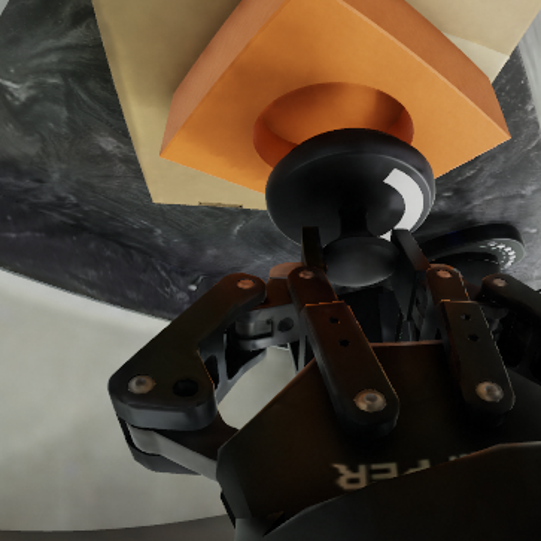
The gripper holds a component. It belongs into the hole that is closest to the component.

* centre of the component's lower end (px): (349, 183)
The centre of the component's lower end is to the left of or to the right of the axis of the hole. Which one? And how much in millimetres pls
right, 6 mm
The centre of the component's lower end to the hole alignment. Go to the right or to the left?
left
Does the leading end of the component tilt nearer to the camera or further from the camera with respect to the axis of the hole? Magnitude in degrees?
further, 10°
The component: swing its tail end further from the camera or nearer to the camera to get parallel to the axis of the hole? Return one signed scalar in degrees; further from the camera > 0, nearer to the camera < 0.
10
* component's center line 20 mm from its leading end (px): (353, 218)
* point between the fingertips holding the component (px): (353, 249)
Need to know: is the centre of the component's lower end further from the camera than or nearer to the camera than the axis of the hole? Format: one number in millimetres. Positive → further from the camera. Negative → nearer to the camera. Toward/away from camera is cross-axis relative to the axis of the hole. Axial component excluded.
5
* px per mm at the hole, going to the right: 2.1
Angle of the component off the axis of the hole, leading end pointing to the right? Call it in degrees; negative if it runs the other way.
-2
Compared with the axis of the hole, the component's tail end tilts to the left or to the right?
right
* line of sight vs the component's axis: 49°
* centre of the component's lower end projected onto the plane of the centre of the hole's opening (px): (346, 145)
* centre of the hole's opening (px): (333, 140)
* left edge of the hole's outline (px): (254, 146)
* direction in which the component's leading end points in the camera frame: [0.00, -0.81, 0.59]
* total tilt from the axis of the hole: 10°
